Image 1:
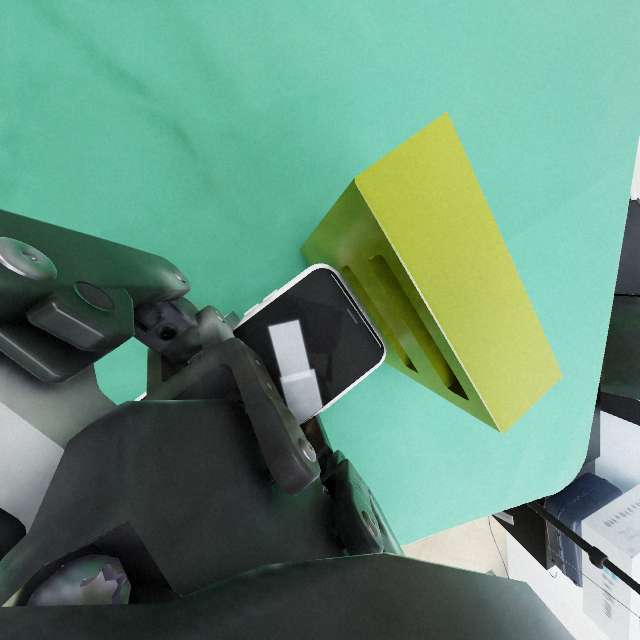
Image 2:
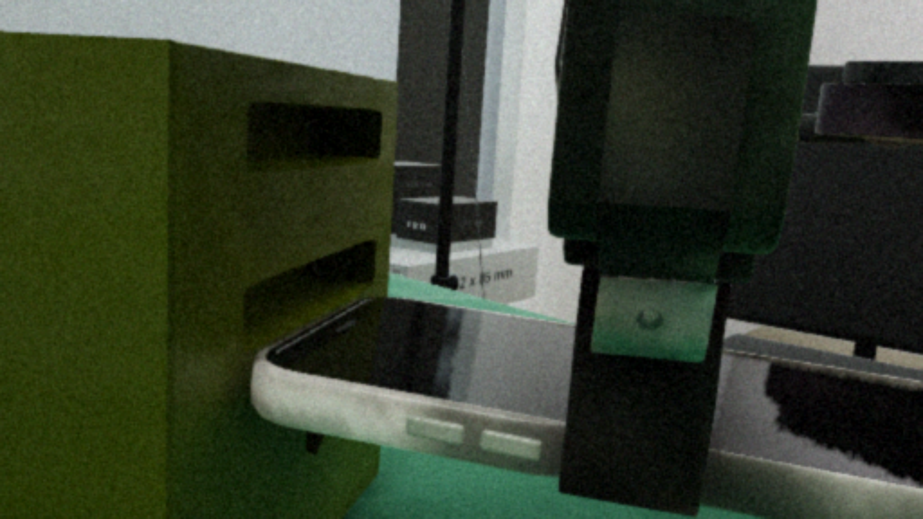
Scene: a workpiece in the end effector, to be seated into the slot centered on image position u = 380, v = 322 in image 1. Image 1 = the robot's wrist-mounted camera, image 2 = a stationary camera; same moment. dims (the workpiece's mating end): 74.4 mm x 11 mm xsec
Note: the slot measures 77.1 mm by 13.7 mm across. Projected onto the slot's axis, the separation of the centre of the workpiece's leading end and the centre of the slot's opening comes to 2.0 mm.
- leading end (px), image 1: (360, 307)
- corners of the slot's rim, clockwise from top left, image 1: (339, 267), (348, 264), (419, 374), (405, 366)
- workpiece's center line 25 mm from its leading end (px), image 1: (327, 332)
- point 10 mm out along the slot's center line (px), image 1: (367, 332)
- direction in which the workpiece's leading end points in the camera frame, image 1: [0.79, -0.60, 0.06]
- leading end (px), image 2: (308, 342)
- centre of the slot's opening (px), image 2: (321, 286)
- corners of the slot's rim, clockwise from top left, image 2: (243, 287), (376, 236), (374, 286), (242, 358)
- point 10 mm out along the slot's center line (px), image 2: (363, 291)
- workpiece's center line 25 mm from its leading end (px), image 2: (418, 362)
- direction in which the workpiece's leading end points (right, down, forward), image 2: [-0.97, -0.15, 0.20]
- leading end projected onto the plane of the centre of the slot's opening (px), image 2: (300, 341)
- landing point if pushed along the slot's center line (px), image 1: (362, 305)
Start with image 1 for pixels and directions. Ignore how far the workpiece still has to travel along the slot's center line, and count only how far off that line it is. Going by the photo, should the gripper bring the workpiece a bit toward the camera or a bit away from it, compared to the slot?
A bit toward the camera, 5.4 mm.
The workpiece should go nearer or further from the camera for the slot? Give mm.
Nearer, 5.4 mm.
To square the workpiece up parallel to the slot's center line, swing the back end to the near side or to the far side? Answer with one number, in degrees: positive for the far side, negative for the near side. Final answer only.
-3
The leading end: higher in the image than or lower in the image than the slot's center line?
higher
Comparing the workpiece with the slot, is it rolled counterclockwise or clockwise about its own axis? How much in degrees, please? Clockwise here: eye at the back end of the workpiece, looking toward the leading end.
0 degrees
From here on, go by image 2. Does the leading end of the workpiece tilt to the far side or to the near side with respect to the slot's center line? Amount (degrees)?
1 degree to the near side
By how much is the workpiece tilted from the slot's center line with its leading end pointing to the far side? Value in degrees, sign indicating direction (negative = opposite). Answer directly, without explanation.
-1
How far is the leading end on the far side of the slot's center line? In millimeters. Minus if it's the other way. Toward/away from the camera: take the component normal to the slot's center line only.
-8.5
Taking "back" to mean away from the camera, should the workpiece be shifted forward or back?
back
